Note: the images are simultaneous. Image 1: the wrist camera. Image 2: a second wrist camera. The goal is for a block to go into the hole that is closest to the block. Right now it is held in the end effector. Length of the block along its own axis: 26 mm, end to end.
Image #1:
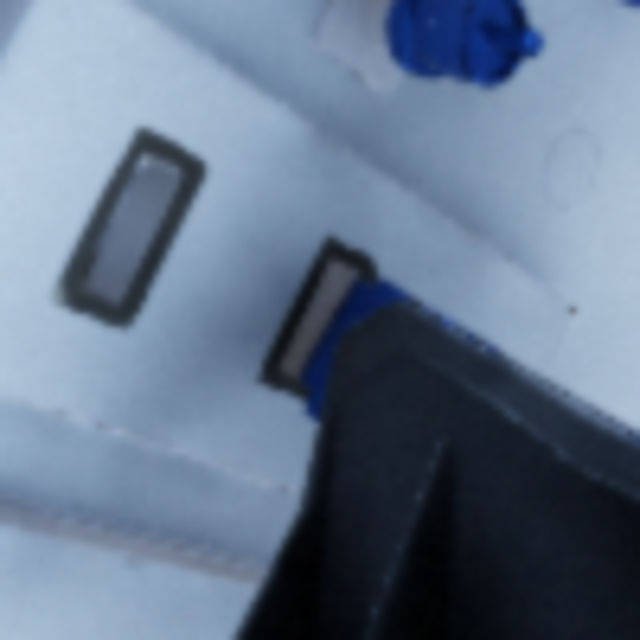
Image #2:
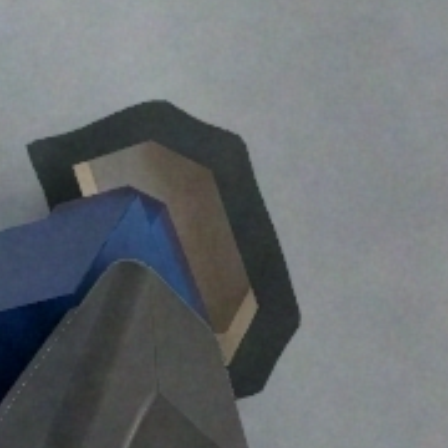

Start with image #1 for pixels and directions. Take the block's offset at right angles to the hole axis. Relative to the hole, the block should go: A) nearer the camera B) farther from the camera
B
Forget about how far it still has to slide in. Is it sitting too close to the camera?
Yes
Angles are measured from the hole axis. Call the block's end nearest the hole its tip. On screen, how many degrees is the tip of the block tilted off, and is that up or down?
7°, up
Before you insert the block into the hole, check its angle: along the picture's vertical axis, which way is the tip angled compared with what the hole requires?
Up
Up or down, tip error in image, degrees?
Up 7°
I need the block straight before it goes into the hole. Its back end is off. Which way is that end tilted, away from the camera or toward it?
Toward the camera.
